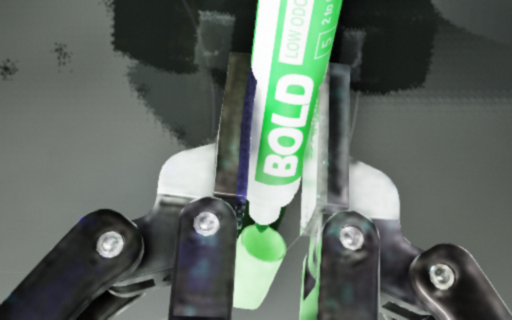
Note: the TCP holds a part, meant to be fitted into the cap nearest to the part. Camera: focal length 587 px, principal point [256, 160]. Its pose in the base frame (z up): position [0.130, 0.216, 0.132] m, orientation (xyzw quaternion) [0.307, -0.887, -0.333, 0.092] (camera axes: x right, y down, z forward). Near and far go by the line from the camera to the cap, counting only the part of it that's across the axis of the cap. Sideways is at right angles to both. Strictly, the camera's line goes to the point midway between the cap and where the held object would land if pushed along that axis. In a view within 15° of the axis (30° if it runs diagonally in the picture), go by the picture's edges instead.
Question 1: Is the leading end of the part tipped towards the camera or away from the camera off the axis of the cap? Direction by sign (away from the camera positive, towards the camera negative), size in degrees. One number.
8
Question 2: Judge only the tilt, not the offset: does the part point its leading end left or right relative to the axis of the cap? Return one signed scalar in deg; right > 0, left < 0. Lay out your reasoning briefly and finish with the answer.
Leading end at [260, 230]
50 mm back along its center line: [282, 105]
If it were straight, that would be at [324, 106]
The difference has a component of 37.7 px left
At about 3.94 px/mm, that's 37.7 / 3.94 = 9.6 mm
Its rear end leans asin(9.6 / 50) = 11° that way, so its leading end points right
=> 11
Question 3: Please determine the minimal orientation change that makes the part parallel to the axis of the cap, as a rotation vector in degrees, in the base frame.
[3, 1, -13]
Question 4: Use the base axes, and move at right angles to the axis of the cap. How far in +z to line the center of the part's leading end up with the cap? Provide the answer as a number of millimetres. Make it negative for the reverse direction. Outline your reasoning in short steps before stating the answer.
Move right ≈ 2.4 mm, along [-0.90, -0.30, 0.32]
Move away from the camera ≈ -1.1 mm, along [-0.30, -0.10, -0.95]
z: 2.4 × 0.32 + -1.1 × -0.95 = 1.8 mm
=> 1.8
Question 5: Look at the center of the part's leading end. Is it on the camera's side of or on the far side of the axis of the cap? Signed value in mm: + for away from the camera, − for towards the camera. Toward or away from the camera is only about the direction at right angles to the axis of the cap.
1.1
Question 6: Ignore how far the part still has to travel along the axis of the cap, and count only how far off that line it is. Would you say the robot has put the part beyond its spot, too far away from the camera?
Yes
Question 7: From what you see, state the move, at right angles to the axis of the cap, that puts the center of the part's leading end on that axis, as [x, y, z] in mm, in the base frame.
[-1.9, -0.6, 1.8]
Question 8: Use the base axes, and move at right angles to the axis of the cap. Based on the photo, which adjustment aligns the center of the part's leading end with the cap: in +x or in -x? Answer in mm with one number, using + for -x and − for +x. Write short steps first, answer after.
Move right ≈ 2.4 mm, along [-0.90, -0.30, 0.32]
Move away from the camera ≈ -1.1 mm, along [-0.30, -0.10, -0.95]
x: 2.4 × -0.9 + -1.1 × -0.3 = -1.8 mm
=> 1.8
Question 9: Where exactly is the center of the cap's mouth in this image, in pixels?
[263, 243]
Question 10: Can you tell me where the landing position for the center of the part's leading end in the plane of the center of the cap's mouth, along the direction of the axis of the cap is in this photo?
[257, 237]
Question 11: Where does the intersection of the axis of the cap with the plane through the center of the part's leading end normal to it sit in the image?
[266, 236]
